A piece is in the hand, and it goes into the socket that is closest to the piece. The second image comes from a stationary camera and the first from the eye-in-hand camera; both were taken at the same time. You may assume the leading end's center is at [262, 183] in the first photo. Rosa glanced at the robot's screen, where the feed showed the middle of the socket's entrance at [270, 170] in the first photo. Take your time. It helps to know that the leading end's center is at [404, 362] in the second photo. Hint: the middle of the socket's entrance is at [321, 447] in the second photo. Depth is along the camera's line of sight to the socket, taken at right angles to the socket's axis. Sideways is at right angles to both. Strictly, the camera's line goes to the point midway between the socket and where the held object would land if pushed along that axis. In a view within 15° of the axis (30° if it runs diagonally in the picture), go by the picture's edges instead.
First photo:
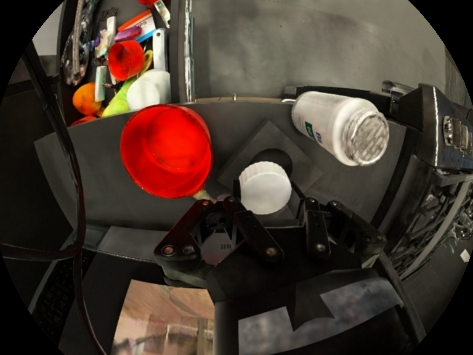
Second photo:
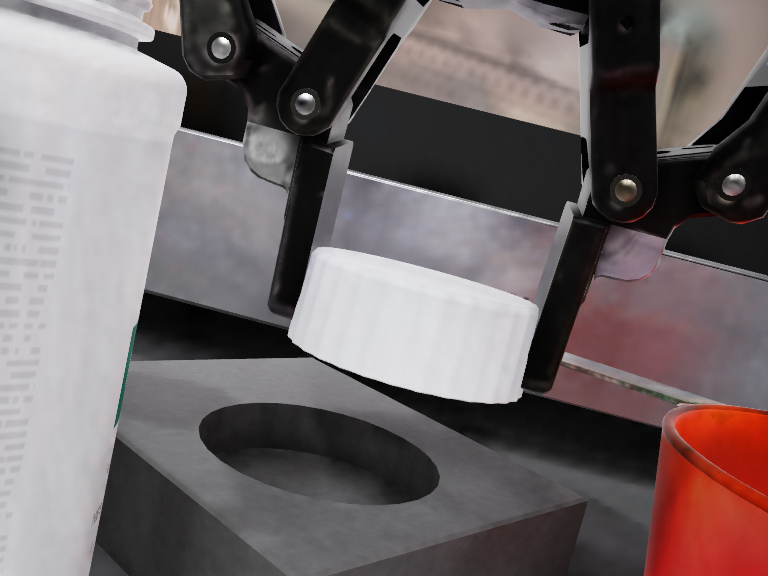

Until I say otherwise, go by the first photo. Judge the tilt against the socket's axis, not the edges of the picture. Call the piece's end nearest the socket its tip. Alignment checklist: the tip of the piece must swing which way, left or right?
left

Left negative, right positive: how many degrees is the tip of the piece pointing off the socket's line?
2°

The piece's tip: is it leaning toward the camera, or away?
toward

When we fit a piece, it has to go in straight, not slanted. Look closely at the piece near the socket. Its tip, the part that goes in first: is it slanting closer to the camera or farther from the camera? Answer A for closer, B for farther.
A
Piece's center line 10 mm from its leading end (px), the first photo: [264, 189]
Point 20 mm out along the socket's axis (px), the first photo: [275, 179]
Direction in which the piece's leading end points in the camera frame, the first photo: [-0.03, -0.54, 0.84]
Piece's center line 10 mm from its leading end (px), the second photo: [416, 318]
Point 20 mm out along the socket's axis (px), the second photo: [342, 359]
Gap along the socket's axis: 22 mm
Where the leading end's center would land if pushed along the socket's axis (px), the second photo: [380, 456]
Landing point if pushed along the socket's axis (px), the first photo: [259, 173]

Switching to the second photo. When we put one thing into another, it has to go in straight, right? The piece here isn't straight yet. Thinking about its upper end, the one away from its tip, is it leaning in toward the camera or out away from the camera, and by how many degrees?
Out away from the camera, 3 degrees.

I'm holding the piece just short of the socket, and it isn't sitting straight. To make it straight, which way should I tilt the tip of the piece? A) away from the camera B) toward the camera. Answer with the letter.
A
